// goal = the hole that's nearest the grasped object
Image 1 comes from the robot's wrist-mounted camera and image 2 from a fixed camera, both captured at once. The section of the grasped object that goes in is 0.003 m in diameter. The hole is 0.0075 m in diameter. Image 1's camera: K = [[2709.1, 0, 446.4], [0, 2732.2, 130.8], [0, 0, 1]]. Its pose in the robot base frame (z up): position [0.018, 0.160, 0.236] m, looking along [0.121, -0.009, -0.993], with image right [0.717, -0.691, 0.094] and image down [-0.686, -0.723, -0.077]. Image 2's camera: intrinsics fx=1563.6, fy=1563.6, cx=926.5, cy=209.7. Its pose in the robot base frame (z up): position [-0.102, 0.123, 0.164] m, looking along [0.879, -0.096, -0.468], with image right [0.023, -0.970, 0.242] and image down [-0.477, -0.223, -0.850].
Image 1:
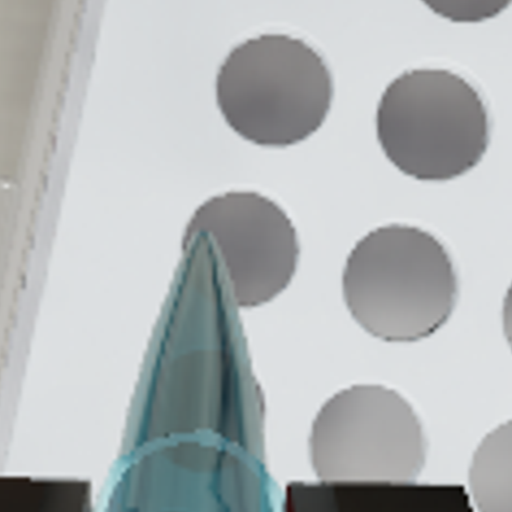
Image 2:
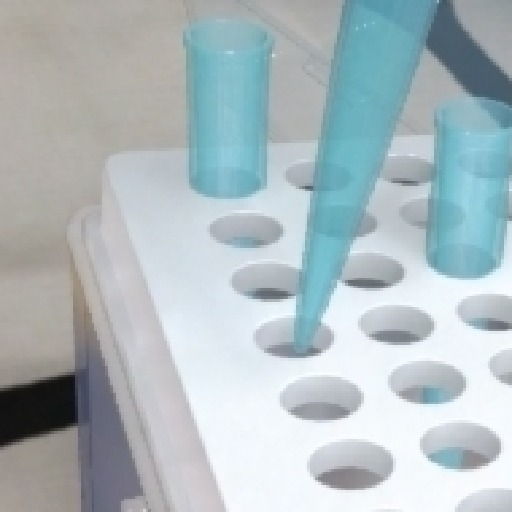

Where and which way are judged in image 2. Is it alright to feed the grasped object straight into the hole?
Not yet. Tilt the grasped object's top 7 deg to the left and 14 deg away from the viewer, pivoting on its leading end. Move the grasped object 2.2 mm to the right. Then slide it straight in.

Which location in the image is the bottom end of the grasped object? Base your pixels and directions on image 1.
(203, 241)

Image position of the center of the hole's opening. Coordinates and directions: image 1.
(241, 246)

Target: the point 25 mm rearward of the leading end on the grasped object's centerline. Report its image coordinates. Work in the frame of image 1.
(197, 352)

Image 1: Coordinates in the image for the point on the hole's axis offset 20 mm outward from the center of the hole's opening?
(247, 234)

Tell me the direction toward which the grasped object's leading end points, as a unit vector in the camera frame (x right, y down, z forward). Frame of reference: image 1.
[-0.08, -0.19, 0.98]

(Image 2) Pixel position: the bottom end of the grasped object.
(300, 346)

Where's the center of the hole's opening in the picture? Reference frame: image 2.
(321, 396)

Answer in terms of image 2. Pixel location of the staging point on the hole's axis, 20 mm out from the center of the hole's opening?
(334, 226)

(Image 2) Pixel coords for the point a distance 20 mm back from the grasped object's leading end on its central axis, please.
(338, 203)

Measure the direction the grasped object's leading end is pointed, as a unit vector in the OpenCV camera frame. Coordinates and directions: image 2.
[-0.41, 0.69, 0.60]

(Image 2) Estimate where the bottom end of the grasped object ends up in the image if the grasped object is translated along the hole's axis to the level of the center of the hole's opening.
(297, 402)

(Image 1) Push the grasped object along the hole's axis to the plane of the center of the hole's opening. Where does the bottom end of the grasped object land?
(202, 245)
